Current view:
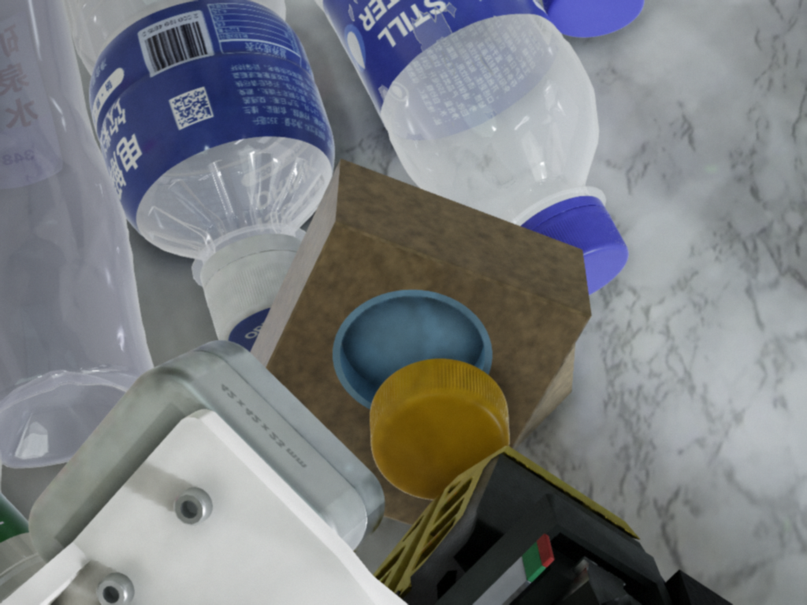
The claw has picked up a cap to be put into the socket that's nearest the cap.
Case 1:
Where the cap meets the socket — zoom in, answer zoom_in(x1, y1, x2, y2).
zoom_in(270, 215, 660, 605)
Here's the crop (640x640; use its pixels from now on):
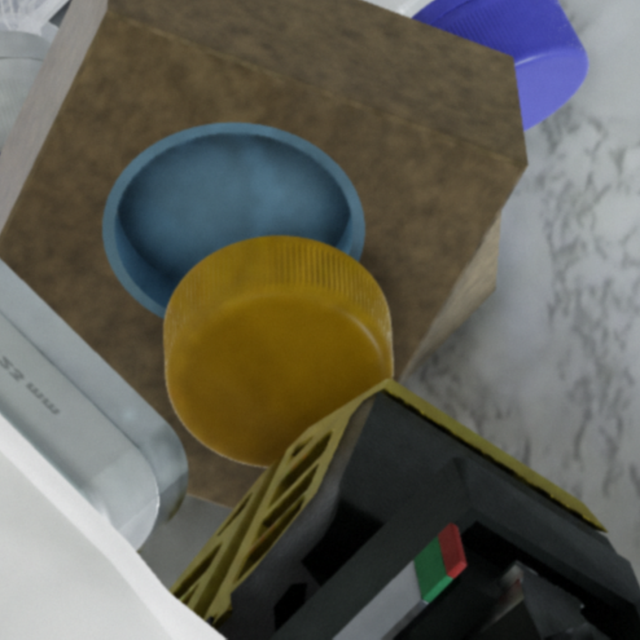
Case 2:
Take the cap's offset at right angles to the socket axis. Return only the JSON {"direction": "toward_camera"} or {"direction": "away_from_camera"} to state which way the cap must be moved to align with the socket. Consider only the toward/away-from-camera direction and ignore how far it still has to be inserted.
{"direction": "toward_camera"}
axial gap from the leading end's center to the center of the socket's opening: 16.8 mm
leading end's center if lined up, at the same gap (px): [232, 305]
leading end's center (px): [277, 330]
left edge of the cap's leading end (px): [163, 331]
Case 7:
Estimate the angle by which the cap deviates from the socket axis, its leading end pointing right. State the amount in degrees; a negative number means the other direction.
-1.4
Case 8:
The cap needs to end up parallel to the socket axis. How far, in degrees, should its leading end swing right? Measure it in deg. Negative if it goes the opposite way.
+1.4
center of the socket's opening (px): [233, 231]
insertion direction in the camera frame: [0.01, -0.56, 0.83]
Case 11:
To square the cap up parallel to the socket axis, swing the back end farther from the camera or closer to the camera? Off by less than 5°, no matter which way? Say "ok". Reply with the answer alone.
ok
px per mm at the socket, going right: 7.3
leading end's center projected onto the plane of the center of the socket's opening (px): [276, 255]
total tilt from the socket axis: 3.4°
